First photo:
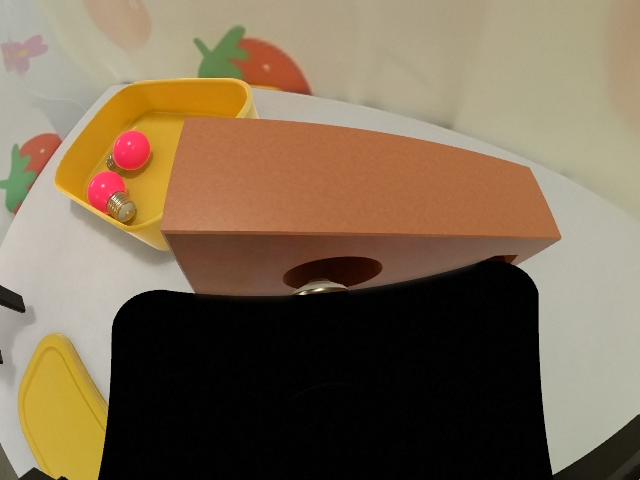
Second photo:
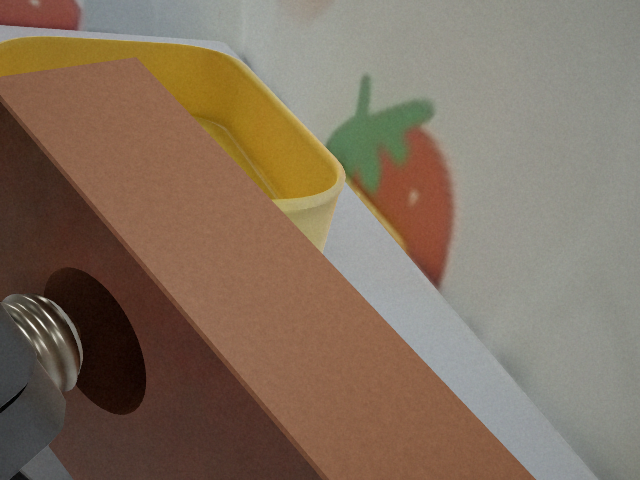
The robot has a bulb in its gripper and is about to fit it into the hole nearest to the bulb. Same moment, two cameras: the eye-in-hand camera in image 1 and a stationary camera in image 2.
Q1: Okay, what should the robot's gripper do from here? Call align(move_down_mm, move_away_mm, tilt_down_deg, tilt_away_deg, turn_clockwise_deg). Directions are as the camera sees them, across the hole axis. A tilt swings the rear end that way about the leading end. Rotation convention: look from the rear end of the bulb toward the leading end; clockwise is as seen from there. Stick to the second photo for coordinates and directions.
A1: align(5.3, -2.1, -2, -2, 0)
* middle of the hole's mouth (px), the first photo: [332, 276]
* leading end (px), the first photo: [318, 279]
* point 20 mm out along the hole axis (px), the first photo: [339, 330]
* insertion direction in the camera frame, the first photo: [-0.11, -0.90, 0.43]
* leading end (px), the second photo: [73, 325]
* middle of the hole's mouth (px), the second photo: [92, 342]
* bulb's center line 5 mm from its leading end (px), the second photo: [54, 335]
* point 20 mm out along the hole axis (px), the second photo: [10, 383]
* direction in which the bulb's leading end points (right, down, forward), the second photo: [0.60, -0.36, 0.72]
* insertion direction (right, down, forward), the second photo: [0.59, -0.32, 0.74]
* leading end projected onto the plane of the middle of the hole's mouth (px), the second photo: [77, 323]
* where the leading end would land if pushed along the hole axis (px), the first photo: [317, 276]
